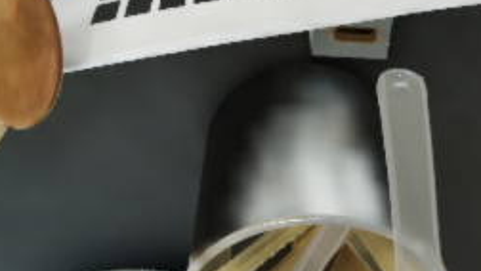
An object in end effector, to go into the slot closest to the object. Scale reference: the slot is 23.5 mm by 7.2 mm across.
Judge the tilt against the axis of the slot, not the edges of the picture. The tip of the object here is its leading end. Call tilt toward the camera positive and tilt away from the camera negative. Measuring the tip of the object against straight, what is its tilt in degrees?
-2.9°

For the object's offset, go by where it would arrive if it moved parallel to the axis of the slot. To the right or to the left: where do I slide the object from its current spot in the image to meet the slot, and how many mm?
To the left, 16.7 mm

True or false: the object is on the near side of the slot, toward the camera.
False

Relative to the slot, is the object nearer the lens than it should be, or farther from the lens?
Farther

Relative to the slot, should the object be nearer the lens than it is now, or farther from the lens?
Nearer

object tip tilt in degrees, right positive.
4.4

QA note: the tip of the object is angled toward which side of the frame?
Right

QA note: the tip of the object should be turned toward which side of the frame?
Left
